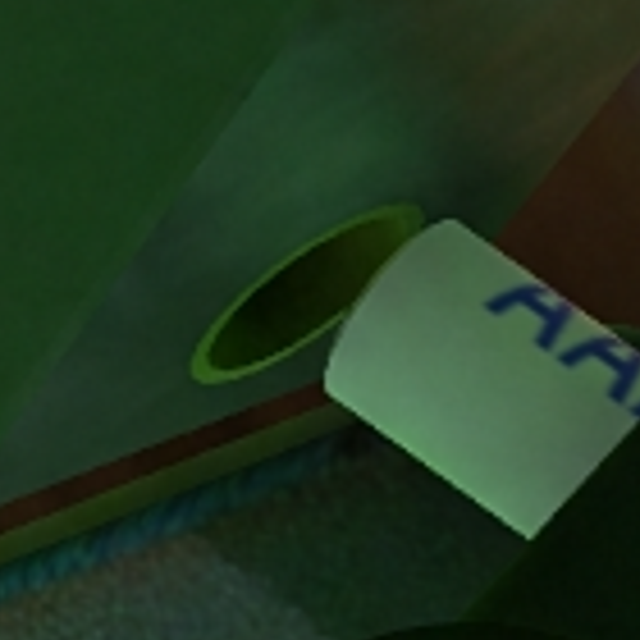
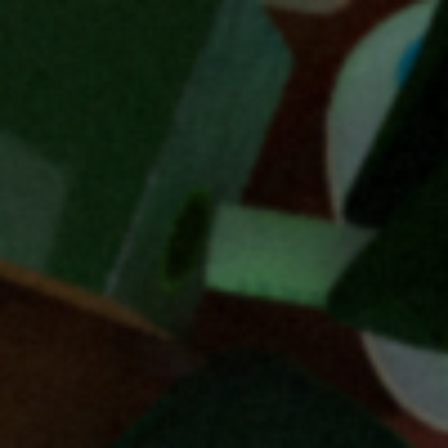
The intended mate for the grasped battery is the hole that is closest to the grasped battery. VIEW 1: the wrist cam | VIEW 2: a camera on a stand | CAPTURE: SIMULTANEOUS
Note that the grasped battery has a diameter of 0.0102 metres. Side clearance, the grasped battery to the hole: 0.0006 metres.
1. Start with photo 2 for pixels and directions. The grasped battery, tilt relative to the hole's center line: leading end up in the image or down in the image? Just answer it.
down
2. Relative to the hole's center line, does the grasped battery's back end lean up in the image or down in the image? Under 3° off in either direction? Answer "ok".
up
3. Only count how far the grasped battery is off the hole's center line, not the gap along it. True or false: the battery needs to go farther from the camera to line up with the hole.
False
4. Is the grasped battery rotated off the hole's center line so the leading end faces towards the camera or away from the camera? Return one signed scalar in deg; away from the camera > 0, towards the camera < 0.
-13
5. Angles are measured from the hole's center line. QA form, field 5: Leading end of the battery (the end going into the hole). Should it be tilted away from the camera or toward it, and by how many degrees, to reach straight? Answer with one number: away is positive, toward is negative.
13°
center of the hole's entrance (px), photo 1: [308, 294]
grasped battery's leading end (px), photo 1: [384, 301]
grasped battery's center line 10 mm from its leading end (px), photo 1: [549, 420]
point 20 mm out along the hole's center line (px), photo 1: [556, 622]
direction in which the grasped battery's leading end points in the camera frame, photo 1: [-0.81, -0.58, 0.11]
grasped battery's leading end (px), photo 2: [209, 244]
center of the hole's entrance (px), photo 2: [186, 239]
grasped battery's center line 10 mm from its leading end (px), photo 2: [291, 257]
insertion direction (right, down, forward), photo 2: [-0.90, -0.34, 0.27]
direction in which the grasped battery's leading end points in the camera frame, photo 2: [-0.98, -0.17, 0.06]
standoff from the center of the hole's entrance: 2.0 mm
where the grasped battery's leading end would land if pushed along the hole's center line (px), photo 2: [194, 239]
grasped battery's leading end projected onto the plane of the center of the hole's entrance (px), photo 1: [359, 268]
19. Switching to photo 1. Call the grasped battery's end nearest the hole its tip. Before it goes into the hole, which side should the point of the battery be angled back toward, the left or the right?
It should be angled back toward the right.
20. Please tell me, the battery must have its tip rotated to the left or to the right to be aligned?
To the right.
